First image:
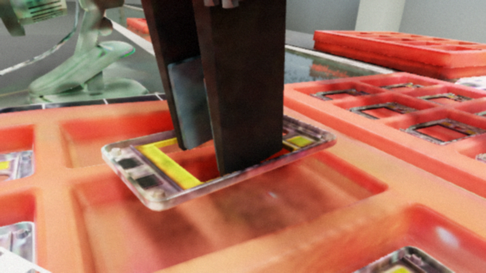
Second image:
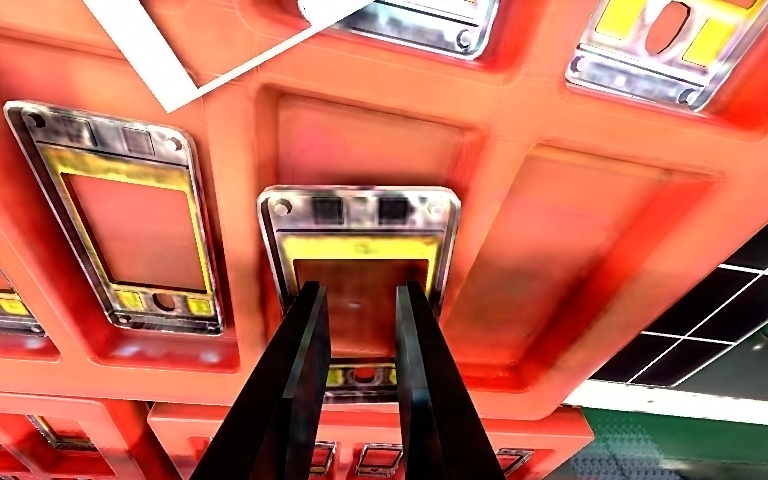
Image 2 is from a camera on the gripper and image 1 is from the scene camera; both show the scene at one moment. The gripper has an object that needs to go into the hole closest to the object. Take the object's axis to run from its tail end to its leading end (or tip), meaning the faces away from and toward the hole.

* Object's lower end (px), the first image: (229, 150)
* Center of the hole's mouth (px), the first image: (235, 185)
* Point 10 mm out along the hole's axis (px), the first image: (236, 165)
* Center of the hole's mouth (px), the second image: (348, 286)
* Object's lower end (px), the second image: (363, 317)
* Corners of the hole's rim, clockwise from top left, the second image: (246, 78), (492, 127), (396, 383), (268, 375)
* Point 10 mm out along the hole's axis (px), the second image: (346, 306)
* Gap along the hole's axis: 14.7 mm
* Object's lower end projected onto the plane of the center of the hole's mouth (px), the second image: (364, 287)
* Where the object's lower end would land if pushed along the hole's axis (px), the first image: (228, 179)

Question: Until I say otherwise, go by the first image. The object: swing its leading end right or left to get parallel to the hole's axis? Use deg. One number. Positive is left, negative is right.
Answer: 0

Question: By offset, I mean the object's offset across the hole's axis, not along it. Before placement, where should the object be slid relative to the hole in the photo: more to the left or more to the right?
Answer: It should be slid more to the right.

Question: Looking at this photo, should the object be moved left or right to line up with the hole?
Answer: It should be moved right.

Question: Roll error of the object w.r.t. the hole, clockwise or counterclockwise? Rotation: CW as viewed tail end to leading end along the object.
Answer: Counterclockwise

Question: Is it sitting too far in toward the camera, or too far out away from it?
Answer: Too far out away from it

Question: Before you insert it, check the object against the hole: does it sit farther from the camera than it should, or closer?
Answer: Farther
